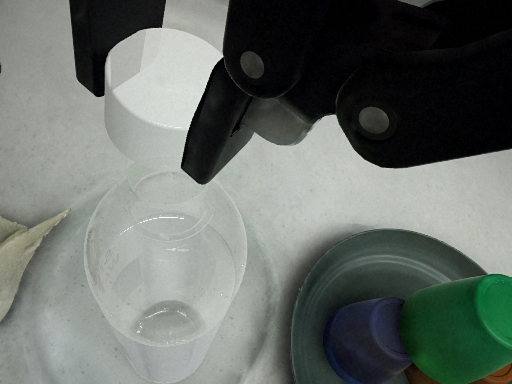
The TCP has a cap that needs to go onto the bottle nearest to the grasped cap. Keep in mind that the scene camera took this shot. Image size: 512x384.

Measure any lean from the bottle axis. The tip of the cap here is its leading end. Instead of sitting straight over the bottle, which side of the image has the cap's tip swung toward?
Left
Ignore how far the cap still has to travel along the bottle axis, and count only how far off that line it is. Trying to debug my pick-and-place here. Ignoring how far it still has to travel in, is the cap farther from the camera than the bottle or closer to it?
Closer
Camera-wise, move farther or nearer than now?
Farther
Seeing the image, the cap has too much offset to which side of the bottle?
The left
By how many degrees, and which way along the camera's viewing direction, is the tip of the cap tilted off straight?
3° away from the camera
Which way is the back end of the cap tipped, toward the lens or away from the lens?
Toward the lens
